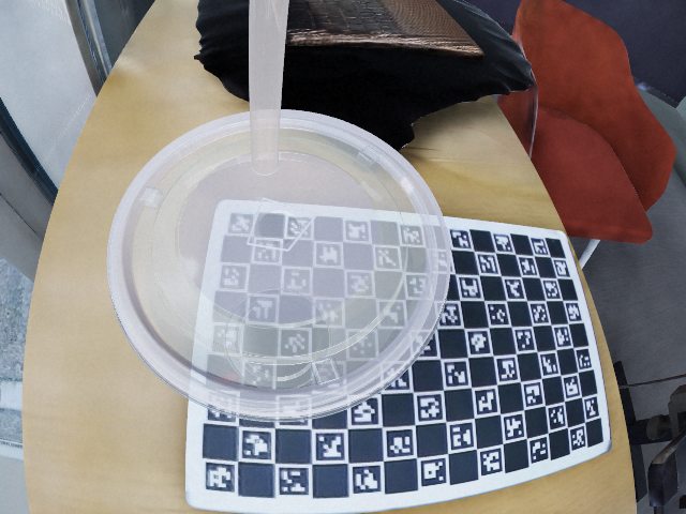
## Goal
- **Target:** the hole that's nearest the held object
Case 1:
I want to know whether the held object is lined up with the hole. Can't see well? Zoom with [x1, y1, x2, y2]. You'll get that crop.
[140, 0, 440, 300]
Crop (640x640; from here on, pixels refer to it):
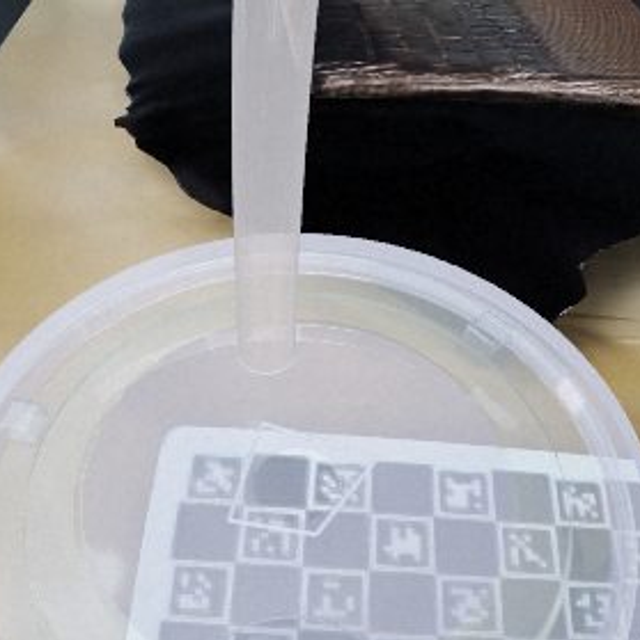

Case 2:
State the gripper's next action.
Move the held object 3.6 mm to the right. Then guide it straight in.

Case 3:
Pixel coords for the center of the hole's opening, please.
x=300, y=471

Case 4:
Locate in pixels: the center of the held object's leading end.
x=267, y=353

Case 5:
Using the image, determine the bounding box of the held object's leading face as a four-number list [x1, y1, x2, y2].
[238, 332, 296, 375]

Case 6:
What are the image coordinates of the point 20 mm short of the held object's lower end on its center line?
x=267, y=199

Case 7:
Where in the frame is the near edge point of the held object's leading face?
x=266, y=375

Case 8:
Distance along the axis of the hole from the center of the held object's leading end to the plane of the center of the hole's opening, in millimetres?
22.6 mm

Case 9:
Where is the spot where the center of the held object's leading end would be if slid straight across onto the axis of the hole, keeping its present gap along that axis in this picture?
x=302, y=354

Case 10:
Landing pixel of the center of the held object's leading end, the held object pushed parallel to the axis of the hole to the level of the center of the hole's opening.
x=272, y=471
